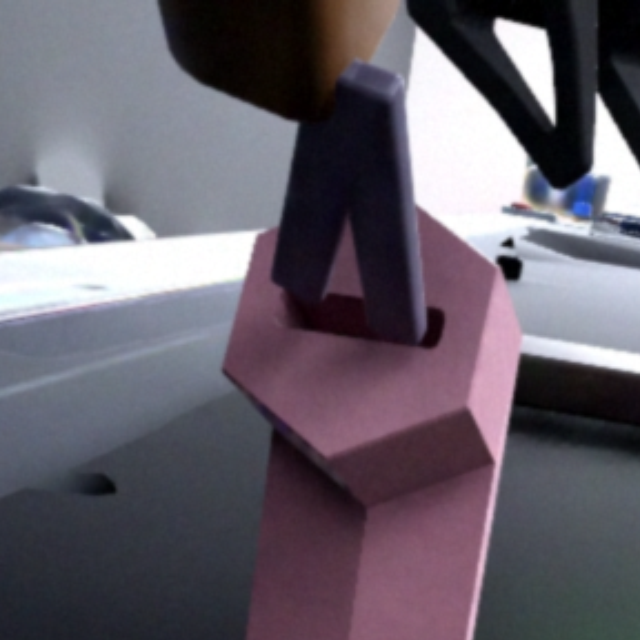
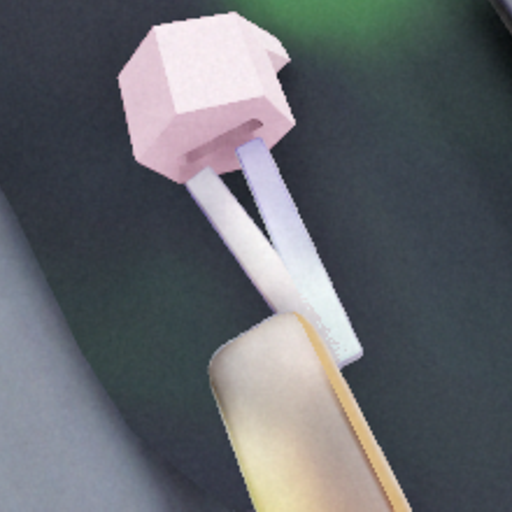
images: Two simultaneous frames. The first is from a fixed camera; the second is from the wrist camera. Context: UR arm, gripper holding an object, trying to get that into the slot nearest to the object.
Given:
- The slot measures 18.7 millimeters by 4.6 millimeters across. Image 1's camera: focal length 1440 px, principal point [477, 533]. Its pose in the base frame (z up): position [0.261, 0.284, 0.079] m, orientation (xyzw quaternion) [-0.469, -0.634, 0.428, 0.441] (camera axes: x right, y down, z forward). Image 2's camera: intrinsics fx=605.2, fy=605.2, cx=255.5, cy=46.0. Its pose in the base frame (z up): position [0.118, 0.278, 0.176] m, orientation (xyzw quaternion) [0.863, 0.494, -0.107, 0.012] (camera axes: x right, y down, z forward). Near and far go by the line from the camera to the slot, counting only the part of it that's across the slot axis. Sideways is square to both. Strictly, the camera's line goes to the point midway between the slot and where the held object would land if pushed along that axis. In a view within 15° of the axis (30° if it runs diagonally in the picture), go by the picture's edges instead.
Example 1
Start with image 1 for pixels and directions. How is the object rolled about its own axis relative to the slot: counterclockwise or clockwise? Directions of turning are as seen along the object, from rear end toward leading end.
Clockwise
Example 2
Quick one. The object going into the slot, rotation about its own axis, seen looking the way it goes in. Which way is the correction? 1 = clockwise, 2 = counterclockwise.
2
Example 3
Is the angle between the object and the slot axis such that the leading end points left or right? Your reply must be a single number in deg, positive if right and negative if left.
-12
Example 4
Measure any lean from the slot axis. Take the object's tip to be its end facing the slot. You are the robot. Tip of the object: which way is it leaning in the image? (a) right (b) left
b
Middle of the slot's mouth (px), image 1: [358, 317]
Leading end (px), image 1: [349, 309]
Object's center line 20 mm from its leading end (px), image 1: [342, 209]
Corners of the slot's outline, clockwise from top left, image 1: [281, 286], [447, 309], [438, 350], [271, 325]
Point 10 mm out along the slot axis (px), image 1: [336, 279]
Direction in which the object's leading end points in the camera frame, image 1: [-0.05, 0.31, 0.95]
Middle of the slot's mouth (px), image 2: [218, 142]
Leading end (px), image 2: [223, 158]
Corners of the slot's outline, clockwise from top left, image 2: [171, 160], [255, 117], [265, 125], [183, 167]
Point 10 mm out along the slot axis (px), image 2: [232, 189]
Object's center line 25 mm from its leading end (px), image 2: [278, 271]
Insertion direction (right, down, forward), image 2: [-0.30, -0.76, 0.58]
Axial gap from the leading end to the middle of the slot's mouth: 3.3 mm
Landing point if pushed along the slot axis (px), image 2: [218, 143]
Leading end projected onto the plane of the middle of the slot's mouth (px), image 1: [356, 320]
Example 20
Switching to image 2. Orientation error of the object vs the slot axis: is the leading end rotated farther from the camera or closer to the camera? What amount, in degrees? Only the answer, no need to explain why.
10° farther
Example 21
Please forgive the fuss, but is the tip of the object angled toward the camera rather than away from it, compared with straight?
No
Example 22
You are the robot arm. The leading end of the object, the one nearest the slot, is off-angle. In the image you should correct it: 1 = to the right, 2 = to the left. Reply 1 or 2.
1
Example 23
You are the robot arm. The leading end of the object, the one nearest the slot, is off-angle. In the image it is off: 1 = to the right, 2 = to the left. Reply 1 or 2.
2
